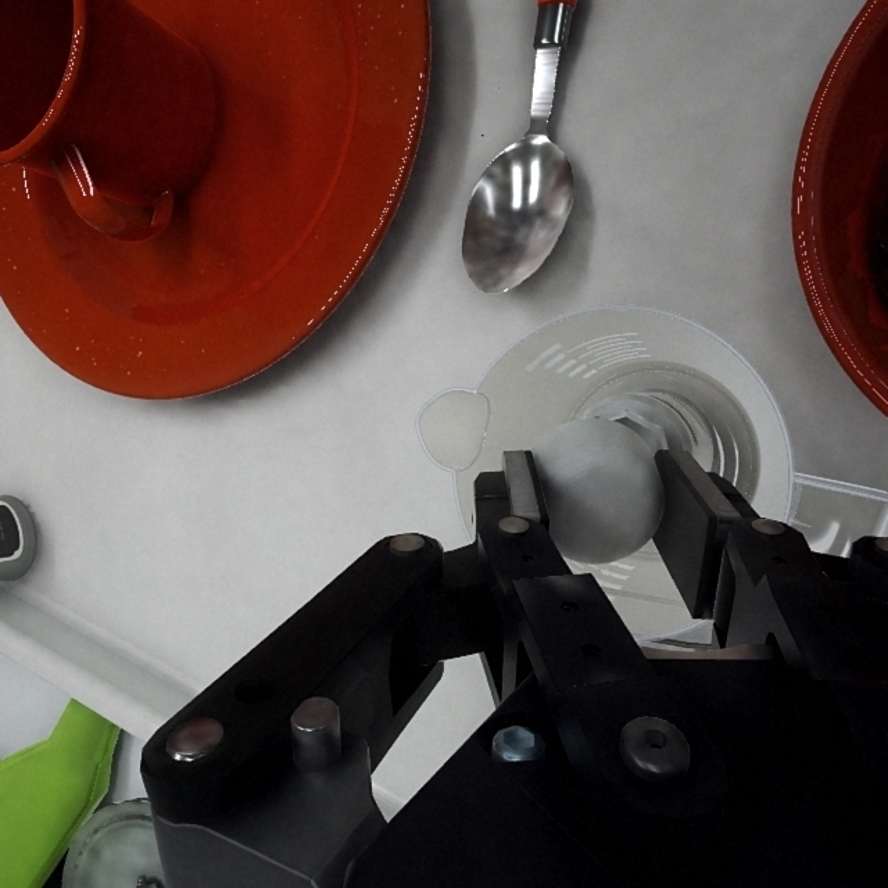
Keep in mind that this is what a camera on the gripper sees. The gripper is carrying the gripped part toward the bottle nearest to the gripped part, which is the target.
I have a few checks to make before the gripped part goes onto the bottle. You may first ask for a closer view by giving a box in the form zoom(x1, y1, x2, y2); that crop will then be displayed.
zoom(480, 330, 740, 590)
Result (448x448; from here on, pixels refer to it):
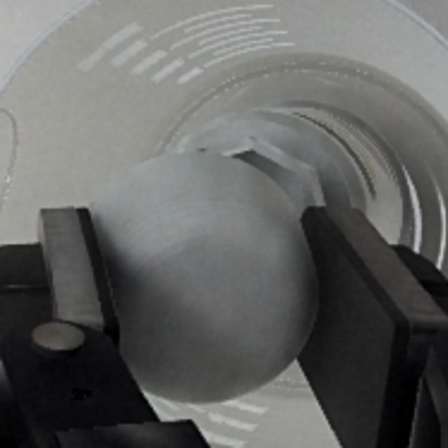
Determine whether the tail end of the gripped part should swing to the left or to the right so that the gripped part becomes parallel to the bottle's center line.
Left
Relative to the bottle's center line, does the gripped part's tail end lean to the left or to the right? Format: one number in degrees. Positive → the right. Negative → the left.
21
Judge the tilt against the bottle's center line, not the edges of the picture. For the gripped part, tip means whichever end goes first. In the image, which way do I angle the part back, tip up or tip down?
Tip down
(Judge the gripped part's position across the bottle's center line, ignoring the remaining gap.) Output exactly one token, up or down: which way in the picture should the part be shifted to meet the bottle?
up
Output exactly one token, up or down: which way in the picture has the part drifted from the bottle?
down
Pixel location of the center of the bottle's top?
(235, 221)
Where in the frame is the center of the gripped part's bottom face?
(186, 263)
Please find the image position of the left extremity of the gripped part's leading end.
(69, 278)
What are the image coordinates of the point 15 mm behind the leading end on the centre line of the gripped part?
(207, 312)
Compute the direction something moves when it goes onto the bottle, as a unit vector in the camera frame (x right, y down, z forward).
[0.40, -0.01, 0.92]
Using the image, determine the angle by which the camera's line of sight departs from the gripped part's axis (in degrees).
26 degrees
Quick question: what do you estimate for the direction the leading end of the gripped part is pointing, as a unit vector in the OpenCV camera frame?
[0.01, -0.36, 0.93]
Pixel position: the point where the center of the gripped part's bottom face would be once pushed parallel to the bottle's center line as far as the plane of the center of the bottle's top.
(222, 252)
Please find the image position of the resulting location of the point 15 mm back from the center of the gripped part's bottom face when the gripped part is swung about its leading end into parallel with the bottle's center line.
(160, 270)
